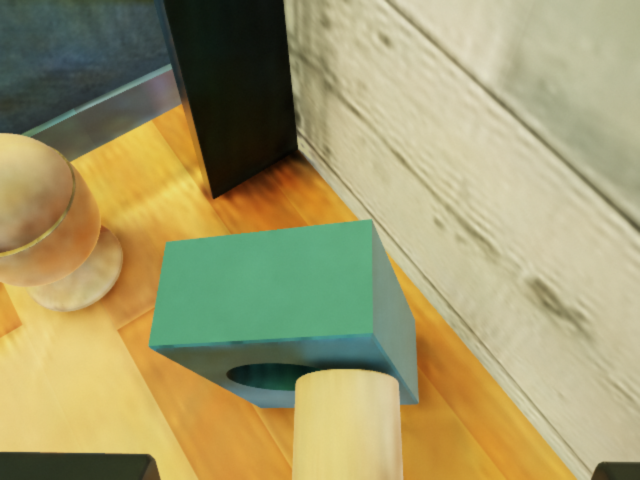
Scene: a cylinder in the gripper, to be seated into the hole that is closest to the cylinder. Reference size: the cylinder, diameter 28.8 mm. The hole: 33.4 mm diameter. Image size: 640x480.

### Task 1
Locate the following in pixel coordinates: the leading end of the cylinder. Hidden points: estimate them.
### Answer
[347, 382]
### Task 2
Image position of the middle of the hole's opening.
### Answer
[282, 378]
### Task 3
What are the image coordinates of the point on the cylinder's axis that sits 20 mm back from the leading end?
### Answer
[347, 457]
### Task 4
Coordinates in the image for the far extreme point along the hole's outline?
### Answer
[284, 390]
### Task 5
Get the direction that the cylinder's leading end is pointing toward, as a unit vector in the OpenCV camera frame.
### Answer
[0.02, -0.88, 0.47]
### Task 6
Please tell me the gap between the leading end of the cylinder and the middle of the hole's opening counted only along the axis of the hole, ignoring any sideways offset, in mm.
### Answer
2.9 mm
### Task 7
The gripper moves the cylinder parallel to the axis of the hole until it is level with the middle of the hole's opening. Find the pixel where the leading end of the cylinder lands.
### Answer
[347, 371]
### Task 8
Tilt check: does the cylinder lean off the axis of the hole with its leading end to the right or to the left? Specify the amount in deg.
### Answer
Left, 1°
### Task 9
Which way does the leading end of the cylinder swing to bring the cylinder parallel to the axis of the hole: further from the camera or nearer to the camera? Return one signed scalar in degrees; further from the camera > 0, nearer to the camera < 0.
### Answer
-1
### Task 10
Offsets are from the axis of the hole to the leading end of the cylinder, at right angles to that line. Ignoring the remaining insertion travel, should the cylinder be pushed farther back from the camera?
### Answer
Yes.
